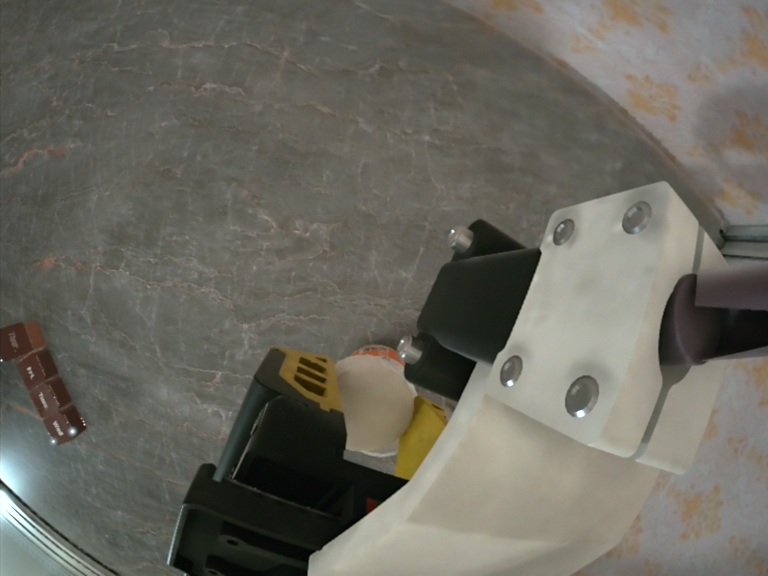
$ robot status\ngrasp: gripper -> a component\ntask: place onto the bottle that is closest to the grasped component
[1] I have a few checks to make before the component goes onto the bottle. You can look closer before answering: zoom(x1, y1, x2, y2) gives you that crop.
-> zoom(250, 260, 480, 490)
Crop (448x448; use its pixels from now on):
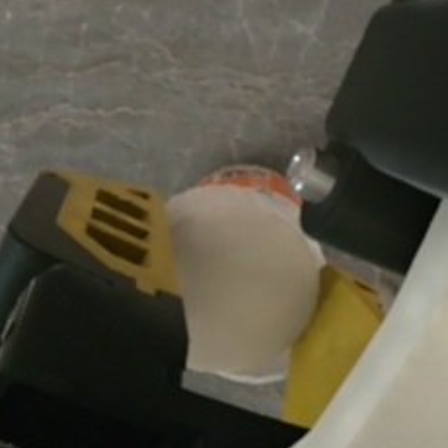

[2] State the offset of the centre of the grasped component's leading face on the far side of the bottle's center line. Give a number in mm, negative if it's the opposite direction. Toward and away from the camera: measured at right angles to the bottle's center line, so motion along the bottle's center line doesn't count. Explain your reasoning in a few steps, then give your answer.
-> Leading end at (217, 267), bottle at (258, 327)
Gap along the axis ≈ 8.6 mm
Pushed straight on, it lands at (217, 253)
Its miss has a component of 76.7 px to the near side
Scale that way ≈ 3.53 px/mm
Offset = 76.7 / 3.53 = 21.7 mm
=> -21.7

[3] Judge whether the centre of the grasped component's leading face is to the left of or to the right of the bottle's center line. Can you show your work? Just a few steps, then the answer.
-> Leading end at (217, 267), bottle at (258, 327)
Gap along the axis ≈ 8.6 mm
Pushed straight on, it lands at (217, 253)
Its miss has a component of 35.3 px left
Scale that way ≈ 4.0 px/mm
Offset = 35.3 / 4.0 = 8.8 mm
=> left

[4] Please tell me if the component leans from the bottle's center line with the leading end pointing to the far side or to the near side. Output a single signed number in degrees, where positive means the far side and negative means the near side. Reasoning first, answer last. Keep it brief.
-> If it were straight, the component would be seen about 24° from end-on
It's seen about 25° from end-on
Its rear end leans 25 - 24 = 1° to the far side, so its leading end points to the near side
=> -1
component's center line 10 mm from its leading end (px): (224, 285)
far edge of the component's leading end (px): (224, 343)
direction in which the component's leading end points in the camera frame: [-0.21, -0.12, 0.97]
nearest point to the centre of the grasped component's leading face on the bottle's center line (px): (261, 344)
